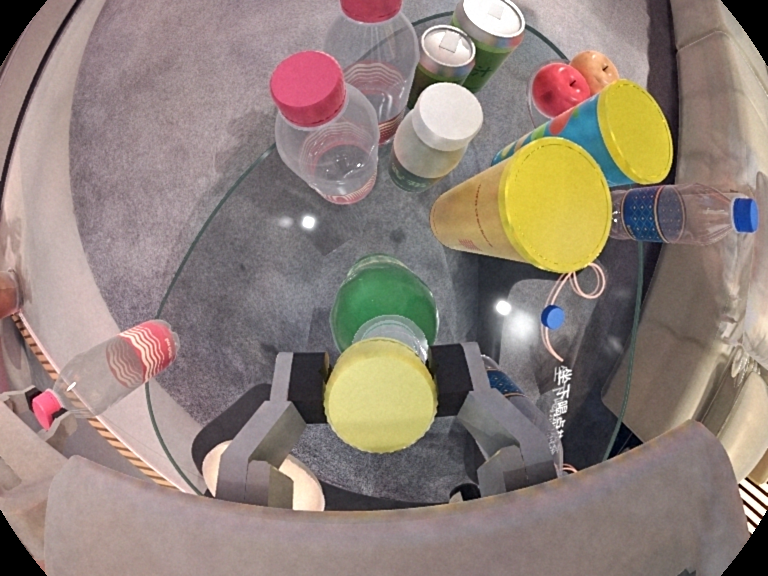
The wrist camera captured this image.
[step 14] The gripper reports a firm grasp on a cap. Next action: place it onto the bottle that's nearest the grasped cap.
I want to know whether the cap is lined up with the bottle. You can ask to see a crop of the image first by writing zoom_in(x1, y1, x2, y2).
zoom_in(290, 260, 450, 420)
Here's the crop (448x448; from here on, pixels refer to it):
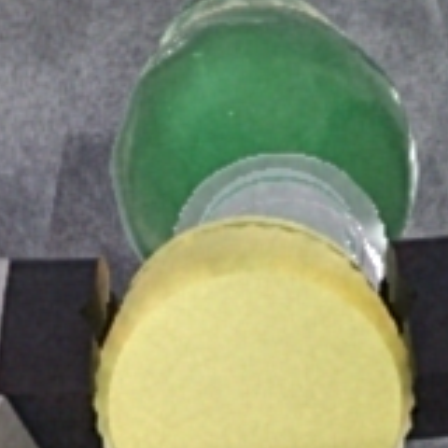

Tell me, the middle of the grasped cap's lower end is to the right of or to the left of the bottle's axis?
left

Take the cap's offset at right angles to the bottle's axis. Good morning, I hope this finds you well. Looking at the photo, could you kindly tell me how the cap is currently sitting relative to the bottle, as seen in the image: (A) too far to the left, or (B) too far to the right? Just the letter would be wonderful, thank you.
A

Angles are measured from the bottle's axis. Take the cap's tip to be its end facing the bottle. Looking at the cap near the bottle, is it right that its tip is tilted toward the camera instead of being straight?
No

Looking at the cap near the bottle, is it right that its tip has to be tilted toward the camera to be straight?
Yes

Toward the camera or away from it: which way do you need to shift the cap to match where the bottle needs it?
Away

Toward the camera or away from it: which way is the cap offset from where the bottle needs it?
Toward

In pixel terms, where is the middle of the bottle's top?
[286, 307]

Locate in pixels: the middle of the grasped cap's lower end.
[251, 350]

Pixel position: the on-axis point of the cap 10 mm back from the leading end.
[253, 379]

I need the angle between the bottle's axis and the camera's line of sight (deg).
25

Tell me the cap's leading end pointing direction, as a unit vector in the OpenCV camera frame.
[-0.03, 0.00, 1.00]

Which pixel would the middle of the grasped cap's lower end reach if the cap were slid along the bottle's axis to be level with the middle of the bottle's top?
[247, 289]

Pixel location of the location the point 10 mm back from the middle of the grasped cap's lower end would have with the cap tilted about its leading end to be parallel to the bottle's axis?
[254, 394]
